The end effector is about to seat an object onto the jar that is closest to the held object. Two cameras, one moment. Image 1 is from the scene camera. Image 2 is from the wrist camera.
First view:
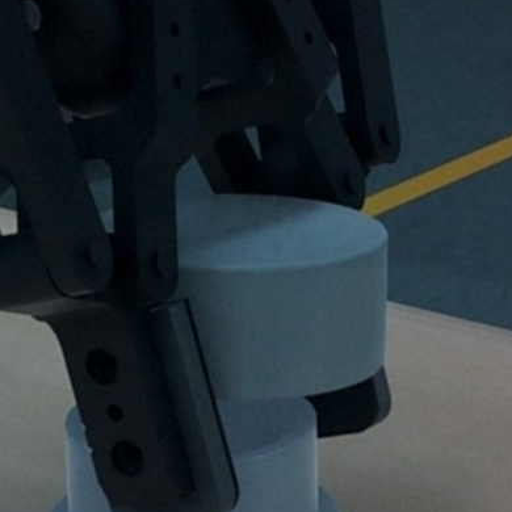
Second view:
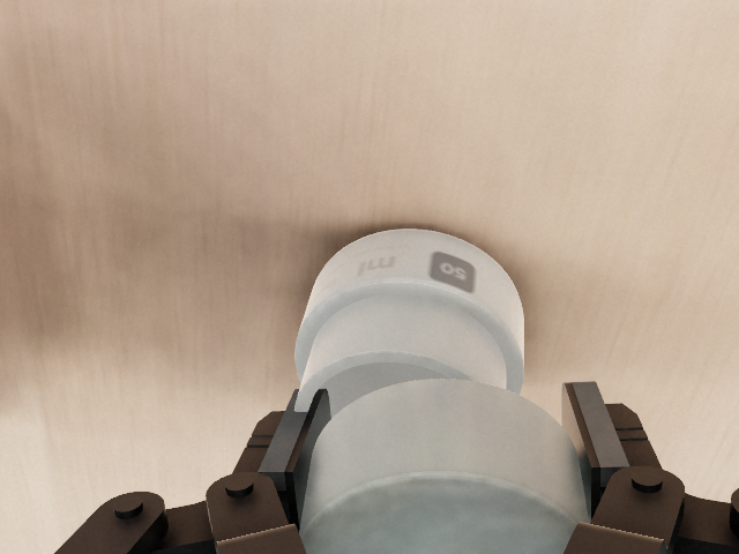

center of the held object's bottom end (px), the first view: (232, 355)
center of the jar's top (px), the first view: (190, 417)
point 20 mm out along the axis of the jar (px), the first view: (186, 309)
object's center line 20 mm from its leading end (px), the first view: (233, 245)
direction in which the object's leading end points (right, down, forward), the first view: [0.01, 0.96, 0.27]
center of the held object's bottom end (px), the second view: (443, 476)
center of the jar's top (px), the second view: (397, 432)
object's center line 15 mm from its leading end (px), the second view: (443, 539)
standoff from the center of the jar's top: 8.7 mm
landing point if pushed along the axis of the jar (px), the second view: (446, 444)
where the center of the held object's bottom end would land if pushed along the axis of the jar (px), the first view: (234, 401)
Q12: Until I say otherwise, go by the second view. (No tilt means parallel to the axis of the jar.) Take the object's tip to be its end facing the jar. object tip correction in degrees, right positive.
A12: 4
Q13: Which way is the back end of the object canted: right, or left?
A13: It's canted right.
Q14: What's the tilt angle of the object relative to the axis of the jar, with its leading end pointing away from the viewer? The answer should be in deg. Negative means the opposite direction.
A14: 1
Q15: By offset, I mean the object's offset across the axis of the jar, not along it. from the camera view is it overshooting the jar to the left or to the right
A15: to the right
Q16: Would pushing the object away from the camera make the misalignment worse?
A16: Yes
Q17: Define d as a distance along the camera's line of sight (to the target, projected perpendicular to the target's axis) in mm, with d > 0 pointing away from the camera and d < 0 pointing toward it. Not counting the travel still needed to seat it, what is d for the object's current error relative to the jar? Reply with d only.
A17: 1.7
